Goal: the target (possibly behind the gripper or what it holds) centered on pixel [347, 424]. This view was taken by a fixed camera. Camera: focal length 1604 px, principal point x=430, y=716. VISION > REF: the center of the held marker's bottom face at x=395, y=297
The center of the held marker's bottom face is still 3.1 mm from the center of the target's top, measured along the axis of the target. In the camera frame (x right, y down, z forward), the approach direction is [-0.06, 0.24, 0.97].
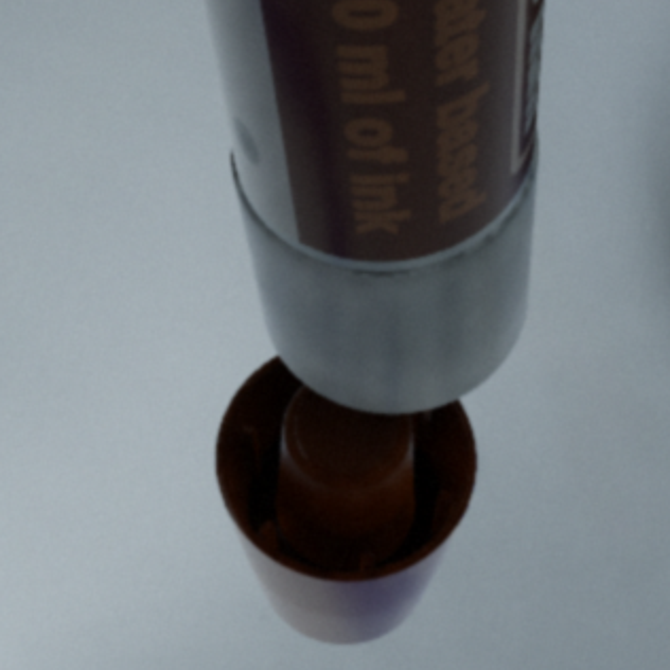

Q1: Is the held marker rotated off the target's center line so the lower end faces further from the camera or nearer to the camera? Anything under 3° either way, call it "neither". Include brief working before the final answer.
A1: Lower end at x=395, y=297
20 mm back along its center line: x=381, y=97
If it were straight, that would be at x=409, y=120
The difference has a component of 22.7 px further from the camera
At about 15.92 px/mm, that's 22.7 / 15.92 = 1.4 mm
Its tail end leans asin(1.4 / 20) = 4° that way, so its lower end points nearer to the camera
Final answer: Nearer
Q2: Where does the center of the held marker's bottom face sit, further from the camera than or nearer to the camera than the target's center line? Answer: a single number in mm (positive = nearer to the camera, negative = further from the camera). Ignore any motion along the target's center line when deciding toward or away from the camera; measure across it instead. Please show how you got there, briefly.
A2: Lower end at x=395, y=297, target at x=347, y=424
Gap along the axis ≈ 3.1 mm
Pushed straight on, it lands at x=393, y=320
Its miss has a component of 106.9 px further from the camera
Scale that way ≈ 13.42 px/mm
Offset = 106.9 / 13.42 = 8.0 mm
Final answer: -8.0
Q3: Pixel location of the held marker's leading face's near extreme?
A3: x=388, y=416
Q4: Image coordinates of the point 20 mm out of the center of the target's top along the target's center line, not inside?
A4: x=351, y=276
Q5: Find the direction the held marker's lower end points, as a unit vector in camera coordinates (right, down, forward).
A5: [0.02, 0.31, 0.95]
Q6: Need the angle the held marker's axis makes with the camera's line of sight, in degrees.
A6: 33°
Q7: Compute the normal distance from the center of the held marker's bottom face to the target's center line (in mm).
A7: 8.4 mm
